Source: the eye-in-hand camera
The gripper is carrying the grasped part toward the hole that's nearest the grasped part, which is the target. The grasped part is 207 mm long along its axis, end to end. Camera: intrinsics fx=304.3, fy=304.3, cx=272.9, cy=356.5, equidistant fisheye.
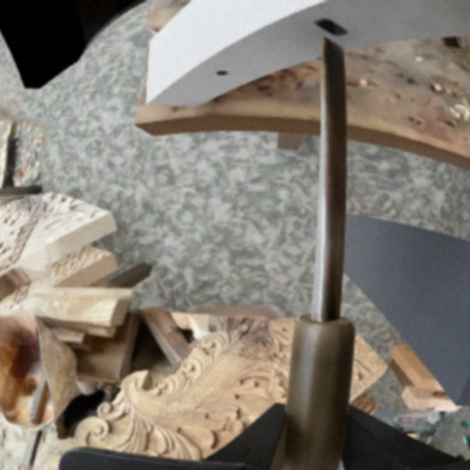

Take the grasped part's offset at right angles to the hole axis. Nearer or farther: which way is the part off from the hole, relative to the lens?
Nearer
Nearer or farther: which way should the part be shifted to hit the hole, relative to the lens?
Farther
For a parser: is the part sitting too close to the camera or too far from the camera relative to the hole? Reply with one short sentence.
It is too close to the camera.
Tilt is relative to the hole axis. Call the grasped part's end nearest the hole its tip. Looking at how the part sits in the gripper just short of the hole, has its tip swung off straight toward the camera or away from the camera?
Its tip has swung 9° away from the camera.
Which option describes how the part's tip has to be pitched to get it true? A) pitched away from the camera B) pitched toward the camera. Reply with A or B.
B
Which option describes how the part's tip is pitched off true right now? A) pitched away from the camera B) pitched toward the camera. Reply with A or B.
A
